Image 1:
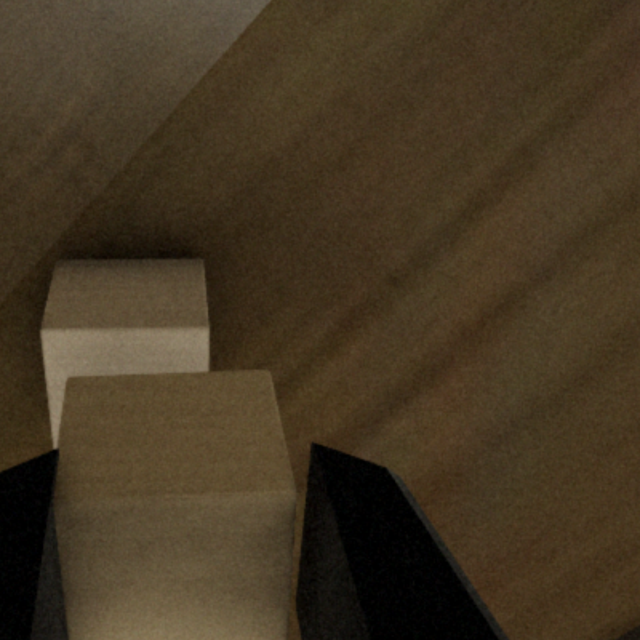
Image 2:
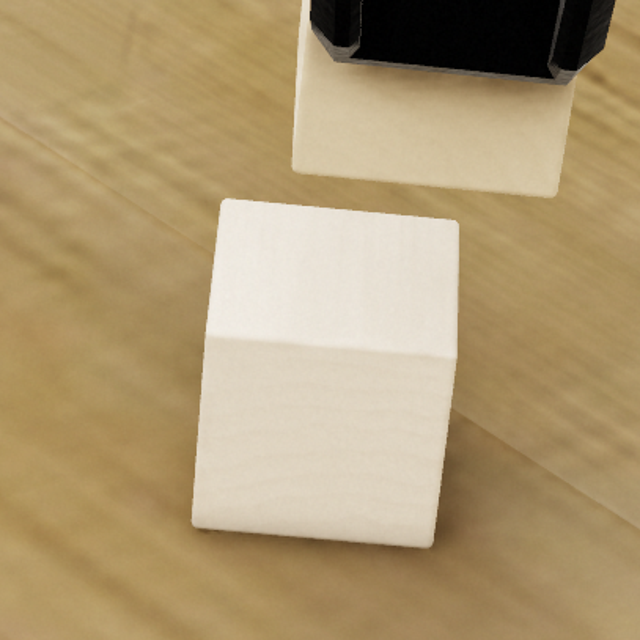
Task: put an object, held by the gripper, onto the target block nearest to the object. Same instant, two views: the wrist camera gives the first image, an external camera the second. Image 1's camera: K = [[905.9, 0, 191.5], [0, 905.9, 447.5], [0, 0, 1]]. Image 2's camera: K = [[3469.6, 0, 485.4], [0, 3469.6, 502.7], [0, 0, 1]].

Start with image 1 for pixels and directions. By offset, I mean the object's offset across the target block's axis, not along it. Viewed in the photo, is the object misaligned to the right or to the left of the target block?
Right
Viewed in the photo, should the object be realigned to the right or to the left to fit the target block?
Left
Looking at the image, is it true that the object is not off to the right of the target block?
No
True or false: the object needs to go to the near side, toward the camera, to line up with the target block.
False
